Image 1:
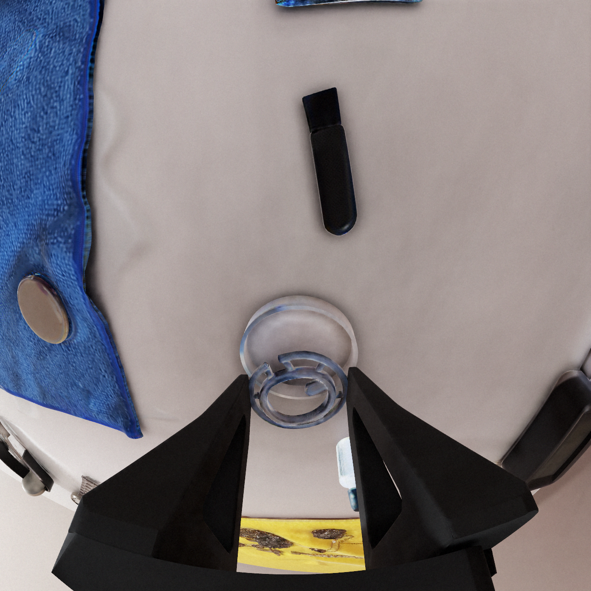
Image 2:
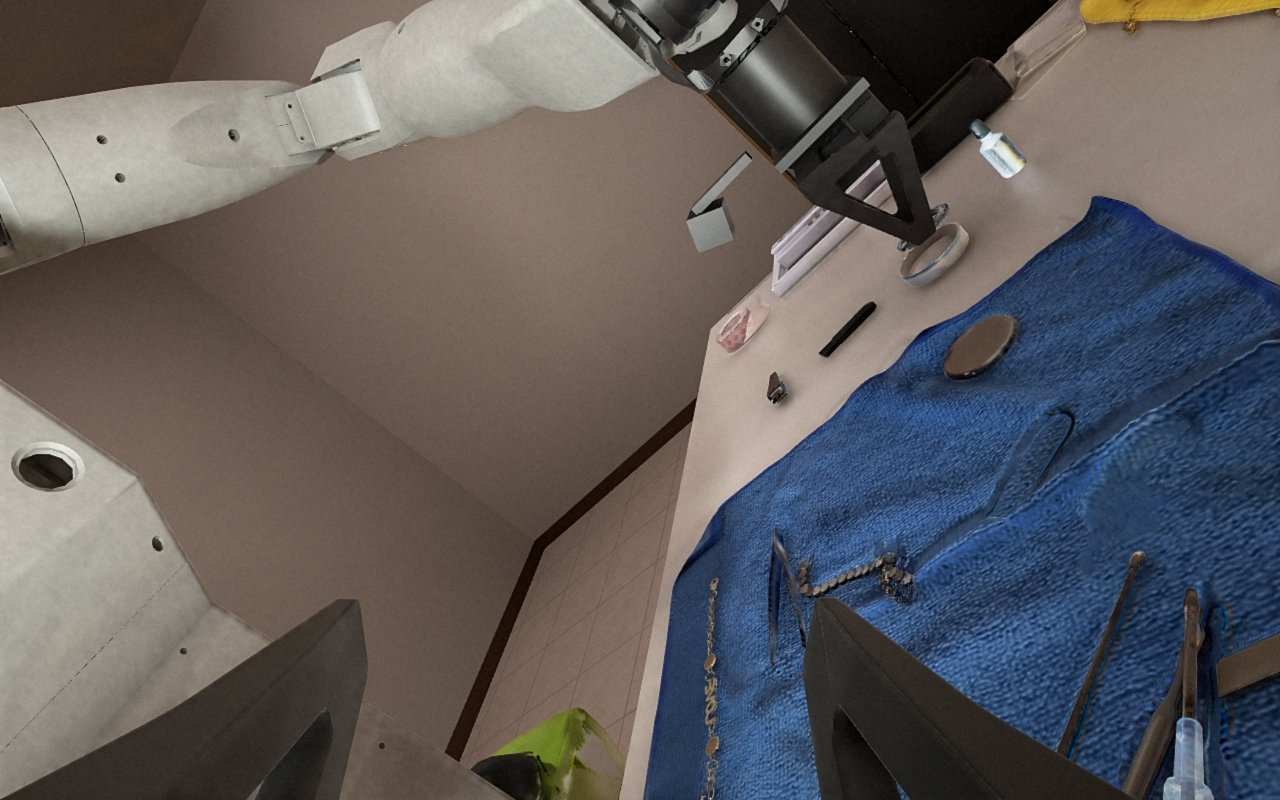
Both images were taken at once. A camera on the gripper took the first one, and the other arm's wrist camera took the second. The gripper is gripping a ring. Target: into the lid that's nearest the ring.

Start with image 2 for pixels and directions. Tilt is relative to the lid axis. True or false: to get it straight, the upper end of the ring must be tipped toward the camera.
True
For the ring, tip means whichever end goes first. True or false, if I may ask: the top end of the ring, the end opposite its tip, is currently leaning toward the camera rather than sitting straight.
False
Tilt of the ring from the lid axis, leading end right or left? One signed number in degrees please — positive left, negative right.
-1.2
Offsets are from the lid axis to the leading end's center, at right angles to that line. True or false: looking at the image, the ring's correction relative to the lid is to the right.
False
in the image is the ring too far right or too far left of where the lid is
too far right
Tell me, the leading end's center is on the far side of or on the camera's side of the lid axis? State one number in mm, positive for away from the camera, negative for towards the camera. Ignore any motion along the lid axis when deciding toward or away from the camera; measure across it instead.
-0.4
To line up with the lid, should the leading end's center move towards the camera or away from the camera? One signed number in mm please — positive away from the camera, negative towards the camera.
0.4
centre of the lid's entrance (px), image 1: [298, 357]
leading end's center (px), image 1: [296, 391]
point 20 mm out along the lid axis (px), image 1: [296, 392]
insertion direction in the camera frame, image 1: [0.04, -0.44, 0.90]
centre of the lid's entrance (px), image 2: [928, 250]
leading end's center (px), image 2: [924, 229]
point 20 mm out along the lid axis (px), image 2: [907, 229]
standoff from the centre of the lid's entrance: 12.3 mm
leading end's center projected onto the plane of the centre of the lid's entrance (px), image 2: [937, 242]
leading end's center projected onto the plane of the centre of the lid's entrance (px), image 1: [297, 371]
